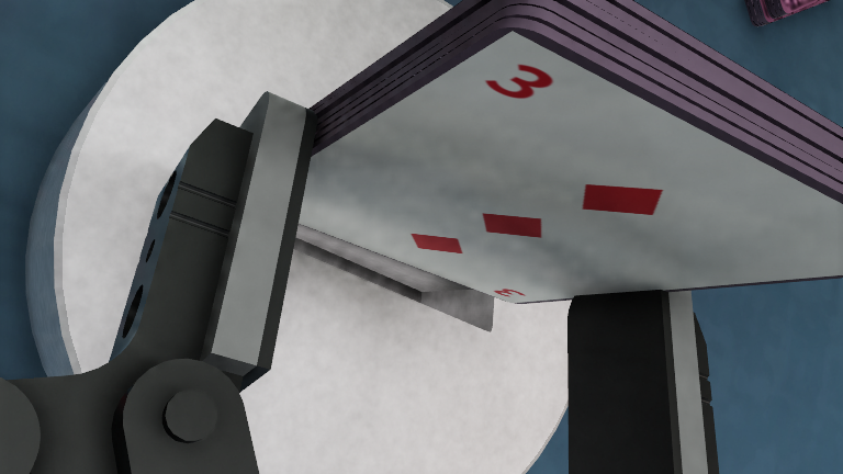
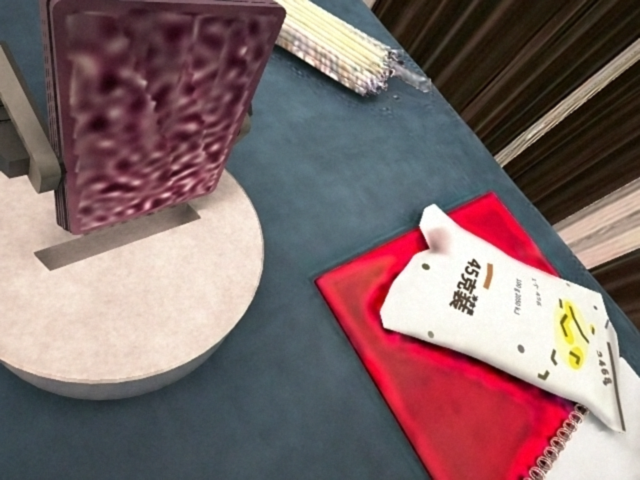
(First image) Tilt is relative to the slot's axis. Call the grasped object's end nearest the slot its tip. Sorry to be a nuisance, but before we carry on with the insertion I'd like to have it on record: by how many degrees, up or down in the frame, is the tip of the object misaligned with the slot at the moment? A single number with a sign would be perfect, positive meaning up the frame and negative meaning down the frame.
-2.2°
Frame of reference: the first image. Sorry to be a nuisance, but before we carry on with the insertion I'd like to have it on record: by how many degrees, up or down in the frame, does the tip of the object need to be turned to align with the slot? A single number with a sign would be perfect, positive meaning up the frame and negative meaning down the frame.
+2.2°
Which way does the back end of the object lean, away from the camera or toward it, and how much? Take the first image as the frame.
Toward the camera, 3.9 degrees.
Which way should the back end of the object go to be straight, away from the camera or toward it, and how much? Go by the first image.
Away from the camera, 3.9 degrees.
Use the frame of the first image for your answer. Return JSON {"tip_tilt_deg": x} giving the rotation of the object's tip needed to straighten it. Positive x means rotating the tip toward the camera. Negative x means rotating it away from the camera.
{"tip_tilt_deg": 3.9}
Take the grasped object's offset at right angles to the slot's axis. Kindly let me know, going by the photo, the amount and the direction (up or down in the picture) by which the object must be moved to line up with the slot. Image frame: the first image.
Down, 3.4 mm
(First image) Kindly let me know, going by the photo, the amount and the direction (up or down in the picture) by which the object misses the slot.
Up, 3.4 mm
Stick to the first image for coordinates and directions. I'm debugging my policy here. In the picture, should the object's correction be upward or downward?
Downward
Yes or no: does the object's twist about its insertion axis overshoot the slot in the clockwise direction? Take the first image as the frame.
No
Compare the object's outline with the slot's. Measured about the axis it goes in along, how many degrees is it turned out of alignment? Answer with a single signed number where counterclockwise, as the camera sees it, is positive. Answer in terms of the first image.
+2.0 degrees
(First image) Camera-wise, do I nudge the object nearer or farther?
farther
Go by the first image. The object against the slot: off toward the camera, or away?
toward the camera
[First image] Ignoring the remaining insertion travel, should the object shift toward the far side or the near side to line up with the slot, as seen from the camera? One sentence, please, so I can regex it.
It should shift toward the far side.
